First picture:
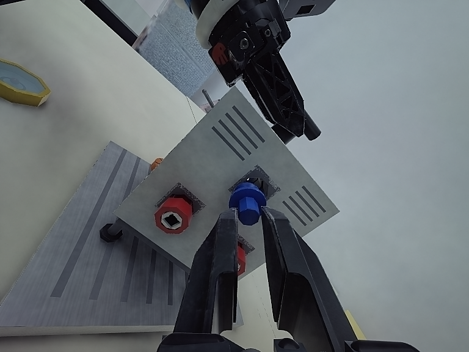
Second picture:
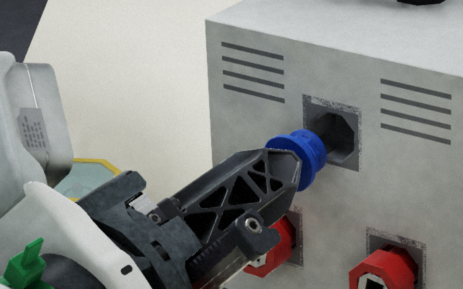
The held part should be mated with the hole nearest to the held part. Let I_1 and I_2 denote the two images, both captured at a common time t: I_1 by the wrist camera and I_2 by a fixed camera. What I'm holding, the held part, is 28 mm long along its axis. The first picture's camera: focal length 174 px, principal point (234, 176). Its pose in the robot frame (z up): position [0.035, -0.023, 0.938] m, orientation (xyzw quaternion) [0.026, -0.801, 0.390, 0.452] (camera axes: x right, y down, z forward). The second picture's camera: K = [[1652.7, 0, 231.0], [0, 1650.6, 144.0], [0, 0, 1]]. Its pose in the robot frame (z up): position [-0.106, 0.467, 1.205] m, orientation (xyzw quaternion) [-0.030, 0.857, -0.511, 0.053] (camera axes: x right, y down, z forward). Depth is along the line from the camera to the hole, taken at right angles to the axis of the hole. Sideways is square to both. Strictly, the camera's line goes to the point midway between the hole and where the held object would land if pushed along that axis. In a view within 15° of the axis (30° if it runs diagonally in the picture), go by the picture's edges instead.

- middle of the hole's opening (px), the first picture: (253, 190)
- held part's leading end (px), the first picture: (246, 193)
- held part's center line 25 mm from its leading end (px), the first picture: (248, 214)
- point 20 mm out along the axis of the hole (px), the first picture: (257, 203)
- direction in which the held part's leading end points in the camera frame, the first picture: [0.00, -0.38, 0.92]
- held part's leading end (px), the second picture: (310, 148)
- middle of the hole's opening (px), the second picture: (332, 136)
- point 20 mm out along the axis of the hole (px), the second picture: (302, 155)
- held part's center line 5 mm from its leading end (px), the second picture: (302, 153)
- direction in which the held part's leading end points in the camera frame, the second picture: [0.59, -0.39, 0.71]
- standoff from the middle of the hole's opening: 7.6 mm
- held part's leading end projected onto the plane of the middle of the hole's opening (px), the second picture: (321, 141)
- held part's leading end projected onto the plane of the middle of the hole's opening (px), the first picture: (245, 188)
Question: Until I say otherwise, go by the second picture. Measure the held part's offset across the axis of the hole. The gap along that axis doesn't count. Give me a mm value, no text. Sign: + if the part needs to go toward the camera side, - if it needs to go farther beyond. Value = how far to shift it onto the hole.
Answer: 6.3
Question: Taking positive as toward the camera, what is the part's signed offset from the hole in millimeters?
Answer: -6.3 mm
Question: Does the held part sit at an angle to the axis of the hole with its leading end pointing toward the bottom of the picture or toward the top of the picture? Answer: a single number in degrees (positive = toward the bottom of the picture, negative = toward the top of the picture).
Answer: -2
